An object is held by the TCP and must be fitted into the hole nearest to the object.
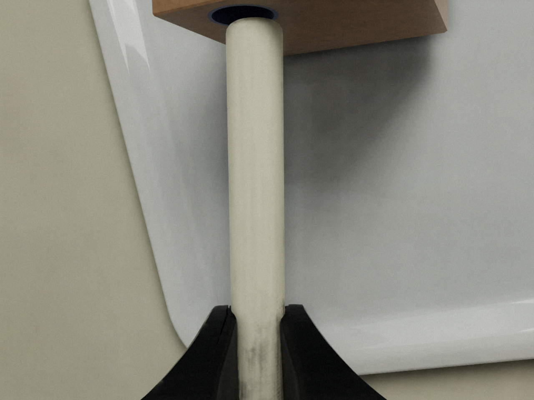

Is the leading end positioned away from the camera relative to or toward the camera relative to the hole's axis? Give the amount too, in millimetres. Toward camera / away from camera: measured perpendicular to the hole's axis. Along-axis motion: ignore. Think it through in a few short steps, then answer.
Leading end at [254, 23], hole at [242, 16]
Gap along the axis ≈ 2.7 mm
Pushed straight in, it lands at [253, 11]
Its miss has a component of 4.6 px toward the camera
Scale that way ≈ 1.32 px/mm
Offset = 4.6 / 1.32 = 3.5 mm
So: Toward, 3.5 mm

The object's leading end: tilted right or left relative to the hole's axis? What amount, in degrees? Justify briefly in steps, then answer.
Leading end at [254, 23]
50 mm back along its center line: [257, 220]
If it were straight, that would be at [258, 221]
The difference has a component of 1.5 px left
At about 3.84 px/mm, that's 1.5 / 3.84 = 0.4 mm
Its tail end leans asin(0.4 / 50) = 0° that way
So: 0 degrees

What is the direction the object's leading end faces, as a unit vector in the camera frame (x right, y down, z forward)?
[-0.01, -1.00, -0.09]

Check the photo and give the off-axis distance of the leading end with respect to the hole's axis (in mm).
4.4 mm
